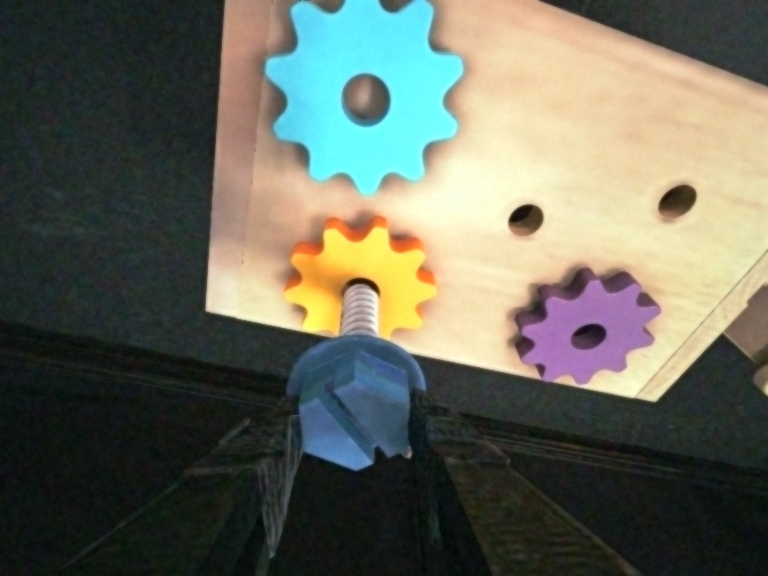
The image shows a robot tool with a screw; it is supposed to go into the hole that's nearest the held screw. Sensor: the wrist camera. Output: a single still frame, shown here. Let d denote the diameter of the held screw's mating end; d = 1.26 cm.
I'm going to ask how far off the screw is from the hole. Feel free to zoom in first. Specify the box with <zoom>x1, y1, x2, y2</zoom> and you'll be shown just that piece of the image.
<zoom>270, 230, 440, 400</zoom>
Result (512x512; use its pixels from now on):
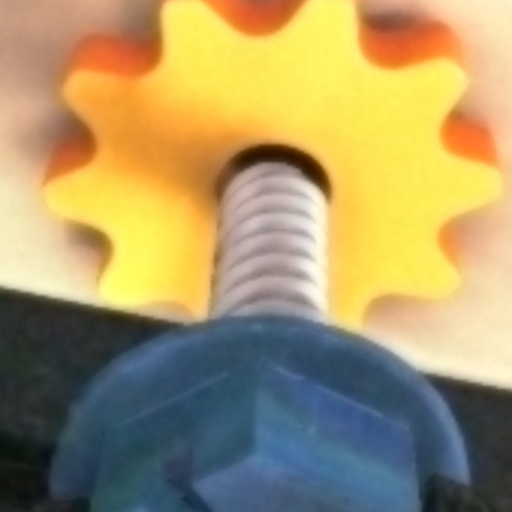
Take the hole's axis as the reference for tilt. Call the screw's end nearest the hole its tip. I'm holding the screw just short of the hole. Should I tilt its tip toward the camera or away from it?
Toward the camera.
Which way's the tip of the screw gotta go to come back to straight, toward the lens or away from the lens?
Toward
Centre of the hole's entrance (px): (273, 192)
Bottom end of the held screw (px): (268, 202)
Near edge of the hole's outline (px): (275, 144)
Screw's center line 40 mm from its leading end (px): (256, 431)
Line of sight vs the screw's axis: 30°
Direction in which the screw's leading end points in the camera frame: [-0.03, -0.48, 0.88]
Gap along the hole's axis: 2.2 mm
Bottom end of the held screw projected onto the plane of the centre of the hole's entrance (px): (269, 191)
